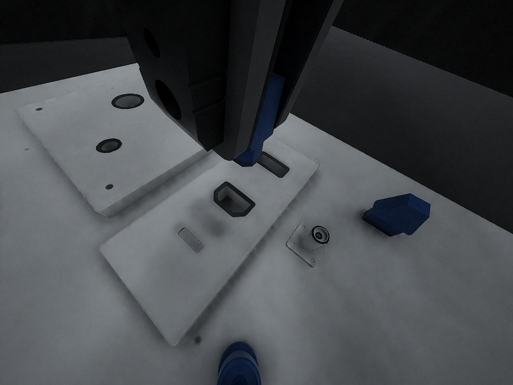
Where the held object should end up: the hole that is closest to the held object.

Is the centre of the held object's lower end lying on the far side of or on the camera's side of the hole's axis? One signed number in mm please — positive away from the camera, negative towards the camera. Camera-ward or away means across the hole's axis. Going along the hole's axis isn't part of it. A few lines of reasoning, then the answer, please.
Lower end at (236, 152), hole at (232, 199)
Gap along the axis ≈ 31.5 mm
Pushed straight in, it lands at (236, 195)
Its miss has a component of 4.9 px away from the camera
Scale that way ≈ 1.58 px/mm
Offset = 4.9 / 1.58 = 3.1 mm
Answer: 3.1
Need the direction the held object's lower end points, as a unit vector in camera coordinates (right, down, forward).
[-0.11, 0.54, 0.84]
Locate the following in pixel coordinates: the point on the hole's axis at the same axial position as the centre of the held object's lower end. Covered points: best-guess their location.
(230, 158)
